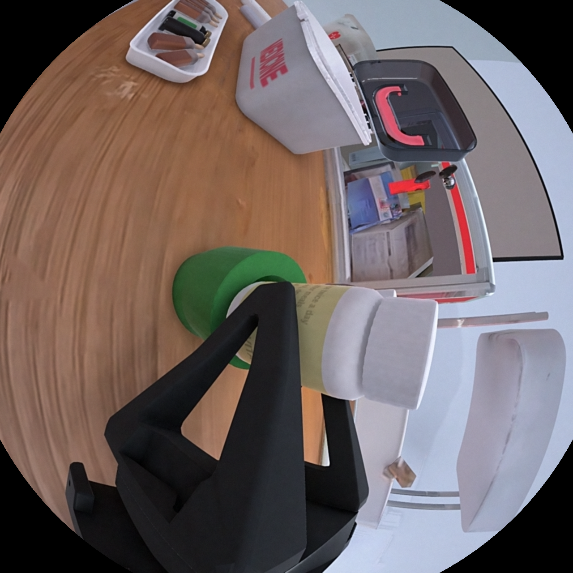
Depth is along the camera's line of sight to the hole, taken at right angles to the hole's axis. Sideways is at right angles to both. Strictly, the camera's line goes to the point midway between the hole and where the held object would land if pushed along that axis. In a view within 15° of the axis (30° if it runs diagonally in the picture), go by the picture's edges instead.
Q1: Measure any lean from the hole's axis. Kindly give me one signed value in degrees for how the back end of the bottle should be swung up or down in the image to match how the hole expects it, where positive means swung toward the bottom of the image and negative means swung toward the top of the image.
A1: +9.8°
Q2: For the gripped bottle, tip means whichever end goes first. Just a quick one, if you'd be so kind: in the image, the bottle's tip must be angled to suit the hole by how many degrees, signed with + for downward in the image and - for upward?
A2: -9.8°
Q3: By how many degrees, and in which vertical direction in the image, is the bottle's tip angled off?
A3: 9.8° down
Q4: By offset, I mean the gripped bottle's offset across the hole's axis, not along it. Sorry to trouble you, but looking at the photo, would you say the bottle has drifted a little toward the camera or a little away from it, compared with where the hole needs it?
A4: toward
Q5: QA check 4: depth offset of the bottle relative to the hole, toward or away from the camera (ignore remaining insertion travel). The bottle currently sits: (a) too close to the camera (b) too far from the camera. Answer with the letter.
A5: a
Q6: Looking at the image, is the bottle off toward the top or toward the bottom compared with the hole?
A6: It's off toward the bottom of the image.
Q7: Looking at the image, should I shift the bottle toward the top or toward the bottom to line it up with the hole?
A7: Shift it toward the top of the image.
